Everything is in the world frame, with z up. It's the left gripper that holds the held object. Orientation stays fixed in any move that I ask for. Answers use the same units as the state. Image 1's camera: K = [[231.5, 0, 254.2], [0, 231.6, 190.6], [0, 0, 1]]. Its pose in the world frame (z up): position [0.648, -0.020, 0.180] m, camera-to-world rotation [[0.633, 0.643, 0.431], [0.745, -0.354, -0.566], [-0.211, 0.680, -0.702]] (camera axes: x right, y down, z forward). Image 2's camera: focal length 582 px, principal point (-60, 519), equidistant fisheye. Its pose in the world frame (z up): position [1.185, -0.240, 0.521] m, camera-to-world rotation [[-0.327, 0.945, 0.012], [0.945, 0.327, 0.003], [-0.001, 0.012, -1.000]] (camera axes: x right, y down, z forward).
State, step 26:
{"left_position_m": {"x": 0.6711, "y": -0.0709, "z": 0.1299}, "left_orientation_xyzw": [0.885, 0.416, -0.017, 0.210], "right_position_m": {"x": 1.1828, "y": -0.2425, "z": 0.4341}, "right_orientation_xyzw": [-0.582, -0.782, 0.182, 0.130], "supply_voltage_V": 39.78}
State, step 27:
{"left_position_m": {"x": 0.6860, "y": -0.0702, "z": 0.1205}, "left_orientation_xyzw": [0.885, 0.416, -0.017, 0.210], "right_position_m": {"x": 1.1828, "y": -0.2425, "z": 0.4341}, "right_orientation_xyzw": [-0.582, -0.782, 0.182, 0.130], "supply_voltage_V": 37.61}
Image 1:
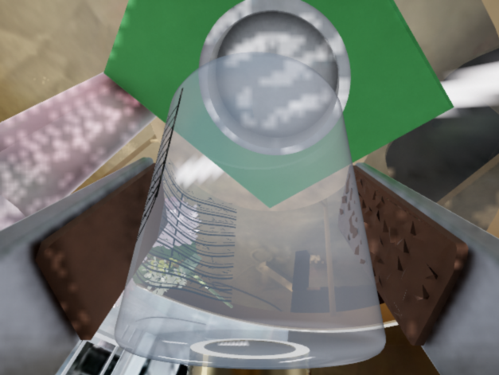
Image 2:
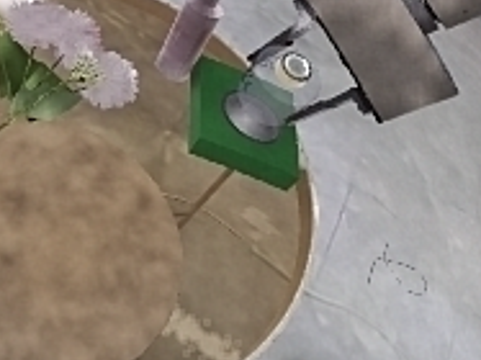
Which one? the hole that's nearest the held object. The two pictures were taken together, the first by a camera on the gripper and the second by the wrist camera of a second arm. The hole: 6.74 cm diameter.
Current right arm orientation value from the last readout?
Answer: [-0.582, -0.782, 0.182, 0.130]
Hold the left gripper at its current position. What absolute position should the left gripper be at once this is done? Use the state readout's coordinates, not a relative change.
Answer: {"x": 0.6860, "y": -0.0702, "z": 0.1205}
